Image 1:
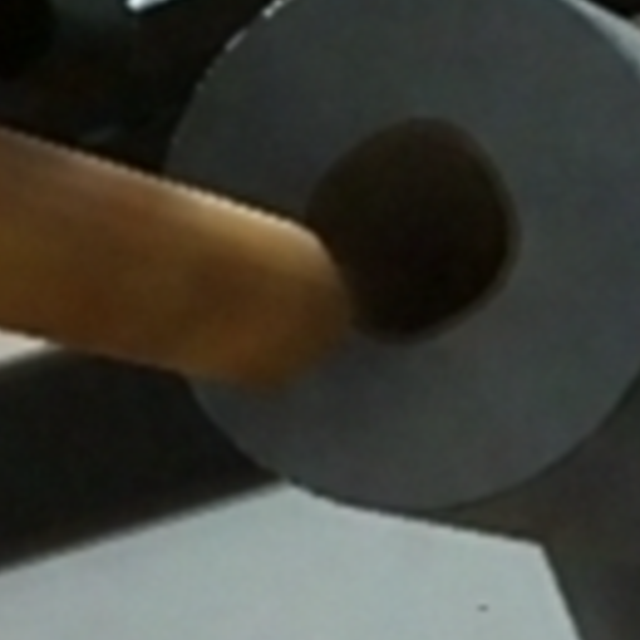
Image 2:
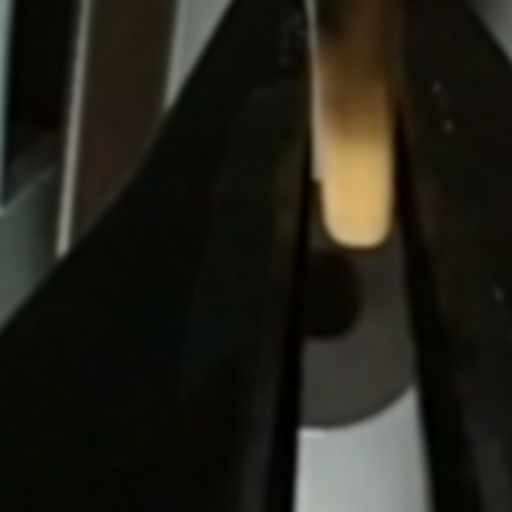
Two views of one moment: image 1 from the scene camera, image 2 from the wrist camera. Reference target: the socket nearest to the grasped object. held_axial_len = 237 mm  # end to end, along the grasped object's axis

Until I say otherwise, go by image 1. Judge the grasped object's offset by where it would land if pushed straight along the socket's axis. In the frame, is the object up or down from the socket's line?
It's down from the line in the frame.

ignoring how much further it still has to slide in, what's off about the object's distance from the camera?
it's too far
